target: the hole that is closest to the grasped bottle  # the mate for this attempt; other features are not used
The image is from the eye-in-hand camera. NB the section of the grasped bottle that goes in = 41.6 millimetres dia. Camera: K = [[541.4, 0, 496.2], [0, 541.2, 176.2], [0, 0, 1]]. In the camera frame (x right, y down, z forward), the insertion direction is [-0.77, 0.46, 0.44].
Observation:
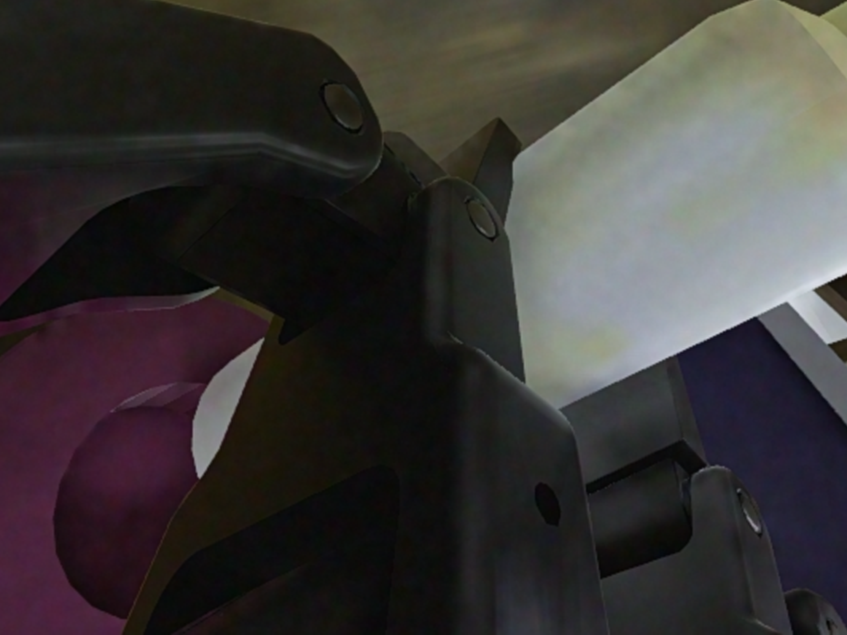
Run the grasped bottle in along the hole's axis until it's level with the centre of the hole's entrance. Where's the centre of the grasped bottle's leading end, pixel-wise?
[265, 440]
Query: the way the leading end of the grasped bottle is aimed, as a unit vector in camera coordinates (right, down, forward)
[-0.76, 0.53, 0.38]
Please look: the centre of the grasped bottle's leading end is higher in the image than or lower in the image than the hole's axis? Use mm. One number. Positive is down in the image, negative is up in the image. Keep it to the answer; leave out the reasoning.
-3
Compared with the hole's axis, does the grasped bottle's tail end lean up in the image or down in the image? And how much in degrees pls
Up, 5°
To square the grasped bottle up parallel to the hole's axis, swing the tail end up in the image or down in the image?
Down
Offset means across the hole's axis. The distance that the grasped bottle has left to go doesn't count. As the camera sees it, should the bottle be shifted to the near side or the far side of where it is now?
the near side
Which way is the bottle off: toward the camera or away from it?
Away from the camera, 20 mm.
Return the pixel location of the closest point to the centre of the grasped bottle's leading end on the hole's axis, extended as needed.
[198, 481]
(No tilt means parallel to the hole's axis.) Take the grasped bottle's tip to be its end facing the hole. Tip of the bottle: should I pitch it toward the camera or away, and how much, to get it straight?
Away, 2°
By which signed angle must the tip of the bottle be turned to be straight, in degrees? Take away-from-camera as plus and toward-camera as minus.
+2°
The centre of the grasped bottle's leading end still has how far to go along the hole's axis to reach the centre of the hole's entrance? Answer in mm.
6 mm
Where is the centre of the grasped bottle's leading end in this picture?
[281, 434]
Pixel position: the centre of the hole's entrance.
[181, 488]
